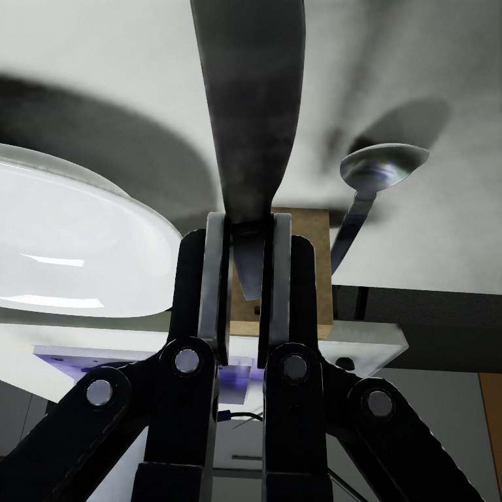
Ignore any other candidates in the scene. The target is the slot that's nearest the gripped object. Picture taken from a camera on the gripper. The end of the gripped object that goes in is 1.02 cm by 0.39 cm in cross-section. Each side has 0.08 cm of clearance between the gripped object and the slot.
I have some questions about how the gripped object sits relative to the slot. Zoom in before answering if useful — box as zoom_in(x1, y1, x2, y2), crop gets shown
zoom_in(190, 230, 290, 330)
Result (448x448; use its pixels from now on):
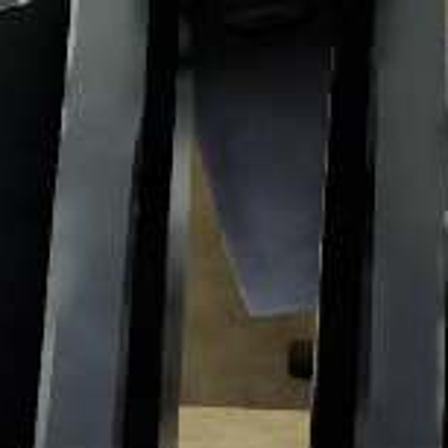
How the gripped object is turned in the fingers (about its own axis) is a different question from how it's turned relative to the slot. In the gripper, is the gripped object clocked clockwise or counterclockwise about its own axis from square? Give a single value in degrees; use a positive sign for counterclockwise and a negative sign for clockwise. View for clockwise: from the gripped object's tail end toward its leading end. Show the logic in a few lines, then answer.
Across its leading end, its midline runs from x=248, y=305 to x=324, y=292
Square in the fingers, that would run from x=247, y=297 to x=324, y=300
So it's rolled about 12° counterclockwise
So: 12
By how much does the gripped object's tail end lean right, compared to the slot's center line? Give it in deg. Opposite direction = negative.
-1
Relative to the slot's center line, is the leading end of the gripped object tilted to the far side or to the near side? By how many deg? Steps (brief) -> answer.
If it were straight, the gripped object would be seen about 21° from end-on
It's seen about 10° from end-on
Its tail end leans 21 - 10 = 11° to the near side, so its leading end points to the far side
So: Far side, 11 degrees
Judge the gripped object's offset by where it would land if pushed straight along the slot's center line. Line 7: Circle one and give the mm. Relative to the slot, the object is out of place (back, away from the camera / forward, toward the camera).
Back, away from the camera, 0.8 mm
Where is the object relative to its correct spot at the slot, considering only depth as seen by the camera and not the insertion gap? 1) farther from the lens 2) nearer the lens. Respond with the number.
1
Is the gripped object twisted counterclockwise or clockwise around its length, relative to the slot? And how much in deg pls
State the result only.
Counterclockwise, 12 degrees
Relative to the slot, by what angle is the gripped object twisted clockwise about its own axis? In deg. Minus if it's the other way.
-12
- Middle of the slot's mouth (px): x=335, y=362
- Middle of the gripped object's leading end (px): x=286, y=299
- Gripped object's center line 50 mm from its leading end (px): x=279, y=200
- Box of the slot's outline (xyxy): [287, 339, 383, 384]
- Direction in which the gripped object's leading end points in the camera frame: [0.02, 0.28, 0.96]
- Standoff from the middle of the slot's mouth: 18.2 mm
